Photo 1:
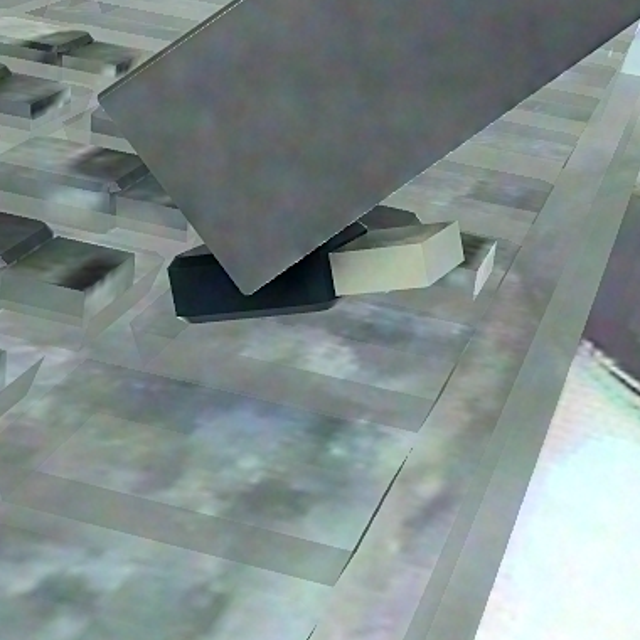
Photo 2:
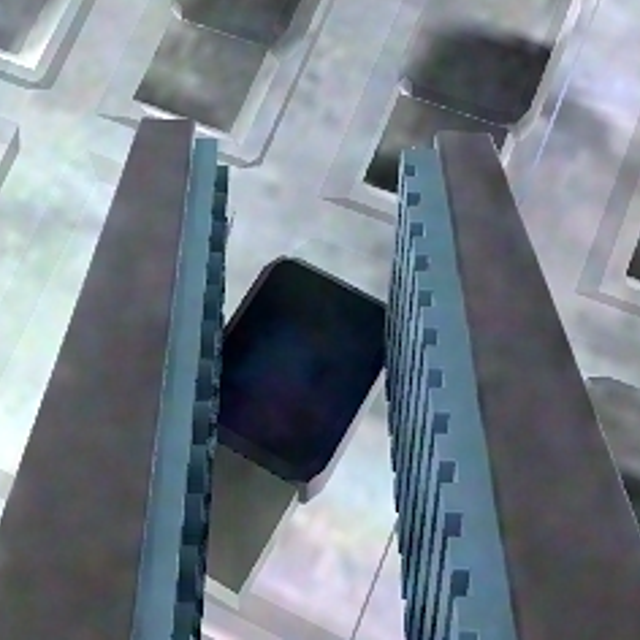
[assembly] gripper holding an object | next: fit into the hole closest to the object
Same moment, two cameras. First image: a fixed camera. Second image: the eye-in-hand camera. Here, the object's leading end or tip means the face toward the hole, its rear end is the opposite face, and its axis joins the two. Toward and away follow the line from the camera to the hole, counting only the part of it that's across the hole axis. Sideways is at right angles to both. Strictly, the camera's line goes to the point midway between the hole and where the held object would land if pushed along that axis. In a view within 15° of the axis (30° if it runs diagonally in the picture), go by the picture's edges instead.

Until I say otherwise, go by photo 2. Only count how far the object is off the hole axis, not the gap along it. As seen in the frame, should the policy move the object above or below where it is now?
Above
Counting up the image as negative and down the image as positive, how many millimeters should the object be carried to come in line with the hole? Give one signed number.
-2.4 mm
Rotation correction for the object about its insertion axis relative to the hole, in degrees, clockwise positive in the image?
-3.9
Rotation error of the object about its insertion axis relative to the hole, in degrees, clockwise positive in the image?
+3.9
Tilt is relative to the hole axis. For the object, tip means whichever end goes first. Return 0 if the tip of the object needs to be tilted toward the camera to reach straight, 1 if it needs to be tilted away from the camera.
0
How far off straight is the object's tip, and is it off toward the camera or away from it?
7.6°, away from the camera
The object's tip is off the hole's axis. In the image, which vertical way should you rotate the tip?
Up
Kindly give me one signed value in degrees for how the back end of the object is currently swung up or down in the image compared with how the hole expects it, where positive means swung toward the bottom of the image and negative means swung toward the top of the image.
-19.9°
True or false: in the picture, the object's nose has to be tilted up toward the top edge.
True
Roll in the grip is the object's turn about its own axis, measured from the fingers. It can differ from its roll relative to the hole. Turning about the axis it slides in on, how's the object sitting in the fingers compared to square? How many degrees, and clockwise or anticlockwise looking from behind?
28.5 degrees clockwise
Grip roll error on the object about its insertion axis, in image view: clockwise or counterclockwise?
clockwise
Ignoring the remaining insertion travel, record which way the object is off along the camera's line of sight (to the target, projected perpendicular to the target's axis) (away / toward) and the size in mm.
Away, 3.3 mm
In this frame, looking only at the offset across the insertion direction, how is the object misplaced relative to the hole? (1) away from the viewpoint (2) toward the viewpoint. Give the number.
1
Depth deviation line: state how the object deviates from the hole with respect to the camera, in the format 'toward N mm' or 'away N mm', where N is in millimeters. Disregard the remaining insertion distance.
away 3.3 mm
